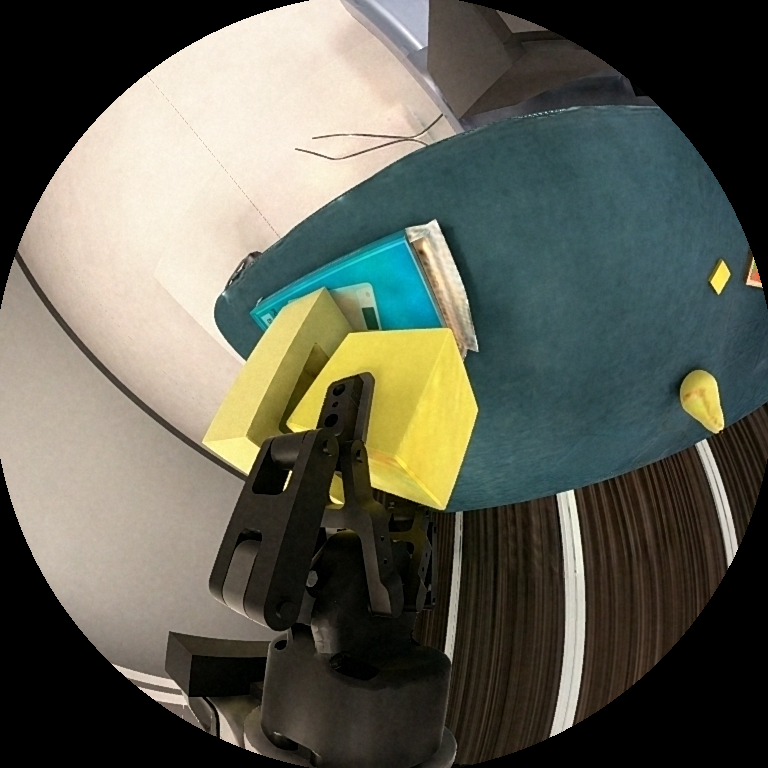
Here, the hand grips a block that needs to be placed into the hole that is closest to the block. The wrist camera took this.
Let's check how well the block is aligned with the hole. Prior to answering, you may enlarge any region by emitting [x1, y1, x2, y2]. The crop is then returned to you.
[220, 250, 490, 520]
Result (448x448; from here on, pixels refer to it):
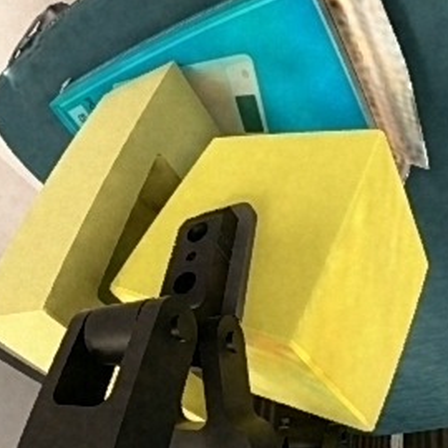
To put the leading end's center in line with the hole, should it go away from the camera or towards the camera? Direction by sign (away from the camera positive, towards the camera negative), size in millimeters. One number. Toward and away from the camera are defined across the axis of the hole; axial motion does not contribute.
0.1
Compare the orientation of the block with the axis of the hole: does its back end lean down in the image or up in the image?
Down
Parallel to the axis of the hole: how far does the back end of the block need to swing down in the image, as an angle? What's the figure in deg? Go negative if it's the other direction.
-15
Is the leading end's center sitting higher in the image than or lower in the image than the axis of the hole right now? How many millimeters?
Higher, 0.2 mm
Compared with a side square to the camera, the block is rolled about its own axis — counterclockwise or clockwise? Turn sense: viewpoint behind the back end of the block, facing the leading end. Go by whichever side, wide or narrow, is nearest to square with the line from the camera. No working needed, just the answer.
Clockwise
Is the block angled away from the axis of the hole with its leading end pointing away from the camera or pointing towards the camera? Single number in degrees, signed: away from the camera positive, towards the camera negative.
13
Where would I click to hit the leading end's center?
x=214, y=265
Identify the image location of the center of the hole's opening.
x=184, y=271
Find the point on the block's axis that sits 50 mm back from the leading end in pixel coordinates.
x=326, y=283
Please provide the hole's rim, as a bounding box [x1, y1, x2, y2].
[95, 149, 241, 389]
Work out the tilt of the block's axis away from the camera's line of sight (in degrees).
47°
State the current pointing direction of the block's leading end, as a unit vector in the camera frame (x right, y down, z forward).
[-0.80, -0.06, 0.59]
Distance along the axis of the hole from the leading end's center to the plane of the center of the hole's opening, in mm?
14.7 mm
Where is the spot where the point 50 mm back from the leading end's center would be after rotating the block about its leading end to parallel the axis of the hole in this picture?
x=336, y=241
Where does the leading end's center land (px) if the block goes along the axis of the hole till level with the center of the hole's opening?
x=184, y=271
